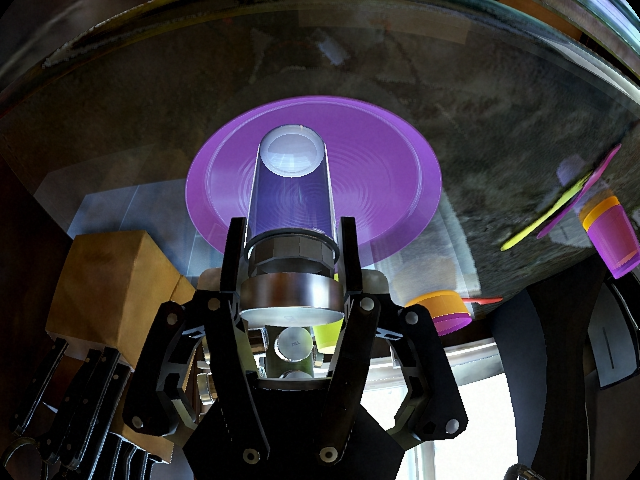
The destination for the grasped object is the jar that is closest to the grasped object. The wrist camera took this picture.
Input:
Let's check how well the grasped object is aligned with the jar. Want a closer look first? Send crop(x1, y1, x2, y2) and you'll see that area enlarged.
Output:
crop(170, 180, 330, 340)
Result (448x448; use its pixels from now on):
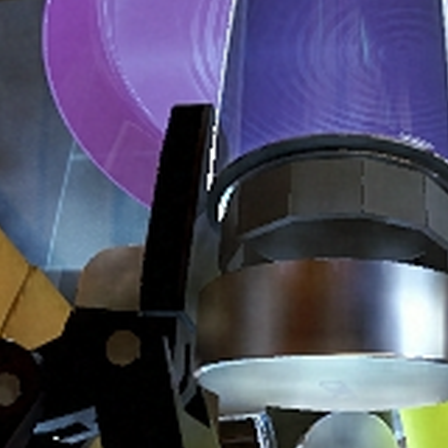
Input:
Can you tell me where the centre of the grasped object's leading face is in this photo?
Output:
(341, 308)
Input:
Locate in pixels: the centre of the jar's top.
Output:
(341, 274)
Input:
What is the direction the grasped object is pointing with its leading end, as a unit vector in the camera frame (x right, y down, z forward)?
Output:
[-0.03, -0.89, 0.46]
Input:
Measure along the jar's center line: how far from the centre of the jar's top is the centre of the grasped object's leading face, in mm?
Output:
4.9 mm
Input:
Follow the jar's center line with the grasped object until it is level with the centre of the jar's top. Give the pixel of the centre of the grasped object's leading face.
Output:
(341, 279)
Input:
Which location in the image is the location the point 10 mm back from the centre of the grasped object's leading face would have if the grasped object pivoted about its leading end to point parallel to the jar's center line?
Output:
(342, 370)
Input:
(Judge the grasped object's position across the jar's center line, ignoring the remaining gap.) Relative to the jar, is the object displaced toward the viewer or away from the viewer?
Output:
Away from the viewer
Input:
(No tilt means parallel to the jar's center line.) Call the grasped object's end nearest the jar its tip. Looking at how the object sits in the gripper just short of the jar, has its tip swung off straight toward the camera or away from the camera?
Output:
Its tip has swung 7° toward the camera.
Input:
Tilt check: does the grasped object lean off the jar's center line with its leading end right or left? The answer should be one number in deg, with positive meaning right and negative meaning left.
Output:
1
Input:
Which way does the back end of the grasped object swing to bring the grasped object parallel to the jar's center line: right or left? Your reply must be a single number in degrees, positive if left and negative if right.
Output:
-1
